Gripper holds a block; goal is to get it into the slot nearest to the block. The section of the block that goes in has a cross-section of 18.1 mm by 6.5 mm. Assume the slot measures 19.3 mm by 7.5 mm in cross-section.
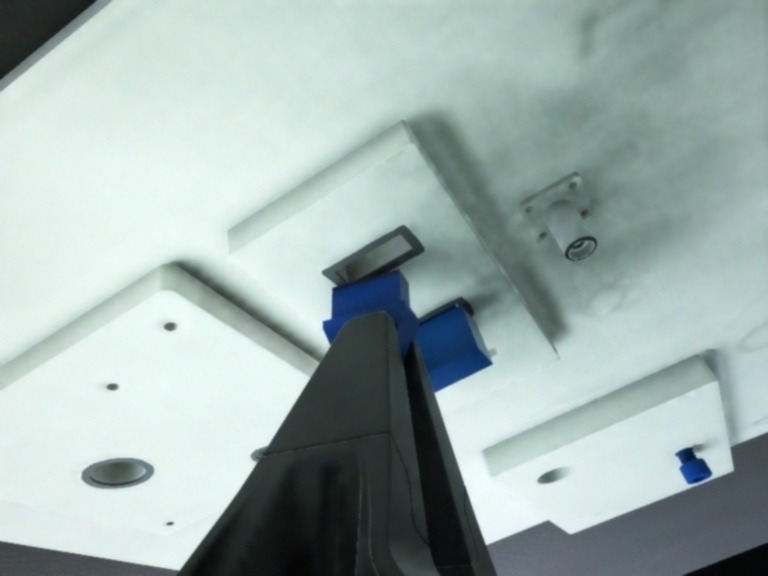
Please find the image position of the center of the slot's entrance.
(374, 261)
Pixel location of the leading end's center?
(370, 285)
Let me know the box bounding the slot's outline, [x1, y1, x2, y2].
[334, 233, 414, 286]
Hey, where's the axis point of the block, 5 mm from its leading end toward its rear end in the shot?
(370, 302)
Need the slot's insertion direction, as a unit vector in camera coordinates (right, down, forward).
[-0.22, -0.74, 0.63]
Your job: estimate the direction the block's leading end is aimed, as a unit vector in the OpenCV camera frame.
[-0.03, -0.81, 0.58]
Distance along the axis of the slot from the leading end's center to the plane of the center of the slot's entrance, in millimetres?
3 mm
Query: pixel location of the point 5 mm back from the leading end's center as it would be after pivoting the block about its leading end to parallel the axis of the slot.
(374, 300)
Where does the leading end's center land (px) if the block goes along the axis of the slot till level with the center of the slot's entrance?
(367, 276)
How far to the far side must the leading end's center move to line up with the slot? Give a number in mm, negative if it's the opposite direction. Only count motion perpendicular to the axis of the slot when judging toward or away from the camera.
-5
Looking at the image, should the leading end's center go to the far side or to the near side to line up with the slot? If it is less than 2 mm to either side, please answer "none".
near side
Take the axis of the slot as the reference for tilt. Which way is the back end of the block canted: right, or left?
It's canted left.
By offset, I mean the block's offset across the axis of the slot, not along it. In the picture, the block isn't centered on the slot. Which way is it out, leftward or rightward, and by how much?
Leftward, 3 mm
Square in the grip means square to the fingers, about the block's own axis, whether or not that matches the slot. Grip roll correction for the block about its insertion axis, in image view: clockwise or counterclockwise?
counterclockwise
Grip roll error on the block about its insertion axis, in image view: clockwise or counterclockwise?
clockwise
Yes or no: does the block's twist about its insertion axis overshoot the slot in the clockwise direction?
Yes
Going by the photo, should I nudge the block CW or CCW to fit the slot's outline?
Nudge it 5.6° CCW.
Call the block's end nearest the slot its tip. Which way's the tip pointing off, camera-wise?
Toward the camera.
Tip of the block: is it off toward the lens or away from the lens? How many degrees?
Toward the lens, 2.9°
